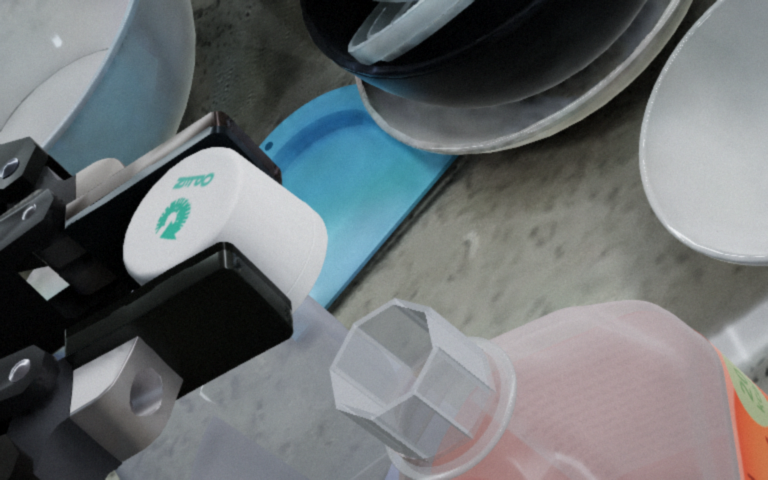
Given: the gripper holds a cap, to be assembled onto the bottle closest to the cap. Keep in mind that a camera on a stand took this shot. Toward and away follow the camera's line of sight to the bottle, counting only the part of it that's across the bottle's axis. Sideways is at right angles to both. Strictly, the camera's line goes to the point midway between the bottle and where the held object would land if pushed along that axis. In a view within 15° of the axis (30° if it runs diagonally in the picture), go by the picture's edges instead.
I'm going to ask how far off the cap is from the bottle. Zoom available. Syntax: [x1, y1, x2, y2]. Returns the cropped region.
[20, 10, 490, 480]
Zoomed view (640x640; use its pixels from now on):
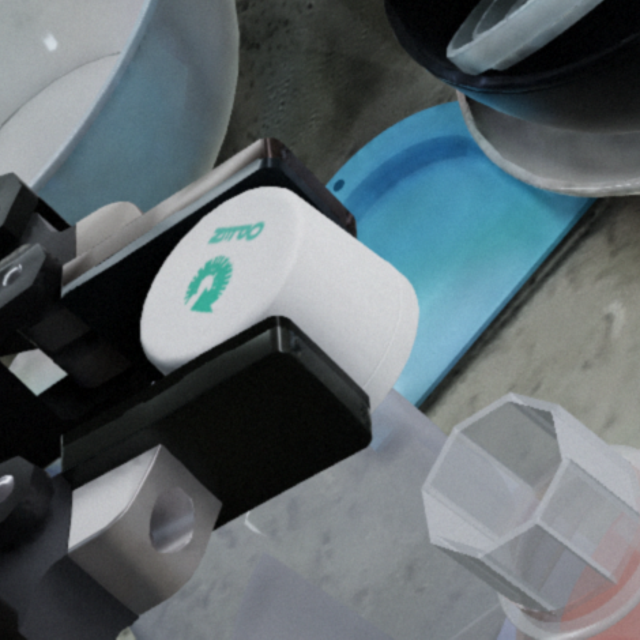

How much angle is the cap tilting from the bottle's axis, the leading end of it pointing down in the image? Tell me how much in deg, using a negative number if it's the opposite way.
2.2

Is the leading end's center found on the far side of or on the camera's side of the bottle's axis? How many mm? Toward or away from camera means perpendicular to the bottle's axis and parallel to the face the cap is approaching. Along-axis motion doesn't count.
4.5 mm to the far side

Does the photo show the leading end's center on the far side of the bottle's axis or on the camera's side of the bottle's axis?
Far side

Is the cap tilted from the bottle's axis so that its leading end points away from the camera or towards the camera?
Towards

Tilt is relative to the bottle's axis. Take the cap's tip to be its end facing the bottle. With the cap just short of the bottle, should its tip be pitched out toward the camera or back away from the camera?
Back away from the camera

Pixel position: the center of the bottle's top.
[494, 474]

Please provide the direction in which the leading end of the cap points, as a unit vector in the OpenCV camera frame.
[0.62, 0.56, 0.55]

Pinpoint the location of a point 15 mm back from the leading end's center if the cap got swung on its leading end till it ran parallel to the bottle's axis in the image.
[259, 314]

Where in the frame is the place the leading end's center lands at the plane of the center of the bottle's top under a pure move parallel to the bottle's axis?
[469, 473]

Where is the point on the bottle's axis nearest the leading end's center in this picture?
[355, 367]
